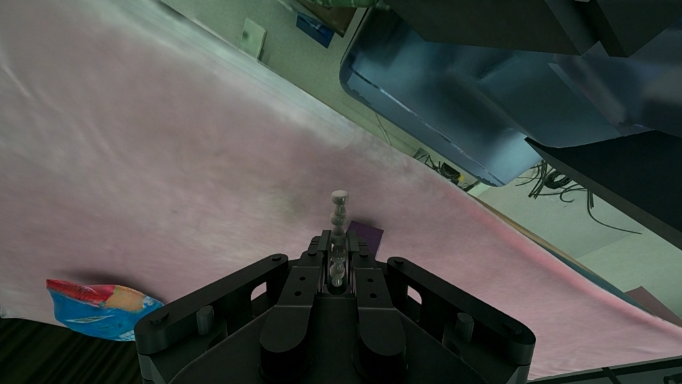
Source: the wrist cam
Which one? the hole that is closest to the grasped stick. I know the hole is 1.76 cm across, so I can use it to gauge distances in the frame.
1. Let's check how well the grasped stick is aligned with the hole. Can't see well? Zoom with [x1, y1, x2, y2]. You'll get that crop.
[300, 240, 400, 340]
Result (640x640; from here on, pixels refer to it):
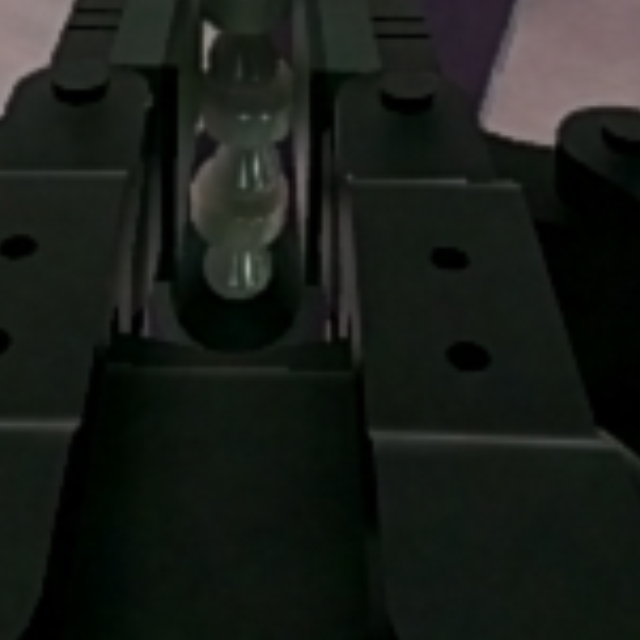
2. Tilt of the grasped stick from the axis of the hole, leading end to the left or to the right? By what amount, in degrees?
0°
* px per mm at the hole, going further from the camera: 7.4
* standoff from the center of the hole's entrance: 3.2 mm
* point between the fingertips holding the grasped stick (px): (247, 38)
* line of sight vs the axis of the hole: 27°
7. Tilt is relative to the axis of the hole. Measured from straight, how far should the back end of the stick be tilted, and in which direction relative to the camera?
14°, toward the camera
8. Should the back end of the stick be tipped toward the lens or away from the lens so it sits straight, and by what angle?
Toward the lens, 14°
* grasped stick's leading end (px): (237, 276)
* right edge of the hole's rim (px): (302, 287)
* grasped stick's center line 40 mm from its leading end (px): (242, 27)
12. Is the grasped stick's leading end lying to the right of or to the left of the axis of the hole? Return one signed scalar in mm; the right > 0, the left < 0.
0.2
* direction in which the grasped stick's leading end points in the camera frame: [-0.02, 0.92, 0.40]
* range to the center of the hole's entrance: 18.7 cm
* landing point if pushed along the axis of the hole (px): (237, 289)
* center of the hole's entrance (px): (235, 287)
